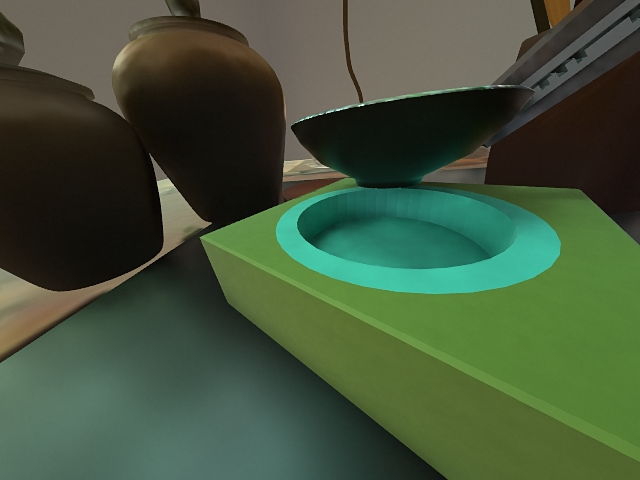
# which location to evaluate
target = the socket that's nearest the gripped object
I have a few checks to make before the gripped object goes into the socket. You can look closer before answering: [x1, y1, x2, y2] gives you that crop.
[230, 0, 610, 380]
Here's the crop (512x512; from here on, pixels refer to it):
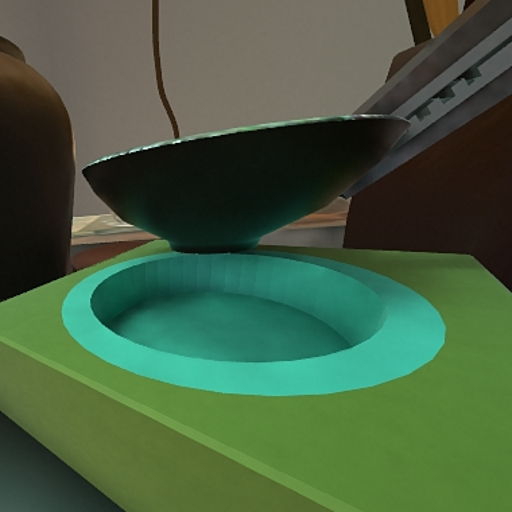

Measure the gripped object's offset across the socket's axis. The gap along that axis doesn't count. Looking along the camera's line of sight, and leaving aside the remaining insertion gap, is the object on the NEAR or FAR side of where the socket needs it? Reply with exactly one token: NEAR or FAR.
FAR

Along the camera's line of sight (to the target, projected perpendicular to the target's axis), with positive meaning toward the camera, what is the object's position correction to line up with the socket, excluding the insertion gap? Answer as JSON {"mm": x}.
{"mm": 24.4}

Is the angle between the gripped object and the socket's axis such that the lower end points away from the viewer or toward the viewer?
Toward

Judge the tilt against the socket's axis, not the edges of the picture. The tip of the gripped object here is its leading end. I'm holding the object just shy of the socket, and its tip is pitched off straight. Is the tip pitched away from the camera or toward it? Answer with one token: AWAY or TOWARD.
TOWARD

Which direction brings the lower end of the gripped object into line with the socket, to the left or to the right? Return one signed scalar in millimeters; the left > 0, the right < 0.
-1.8

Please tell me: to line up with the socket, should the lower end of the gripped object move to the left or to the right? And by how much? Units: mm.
1.8 mm right
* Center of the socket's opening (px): (215, 286)
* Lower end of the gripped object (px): (212, 245)
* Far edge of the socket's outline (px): (216, 253)
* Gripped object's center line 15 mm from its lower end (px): (214, 199)
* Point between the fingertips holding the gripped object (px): (329, 174)
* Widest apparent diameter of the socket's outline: 297 px
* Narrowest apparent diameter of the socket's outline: 108 px
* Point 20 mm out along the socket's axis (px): (220, 211)
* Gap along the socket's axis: 5.9 mm
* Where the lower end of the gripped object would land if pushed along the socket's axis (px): (211, 262)
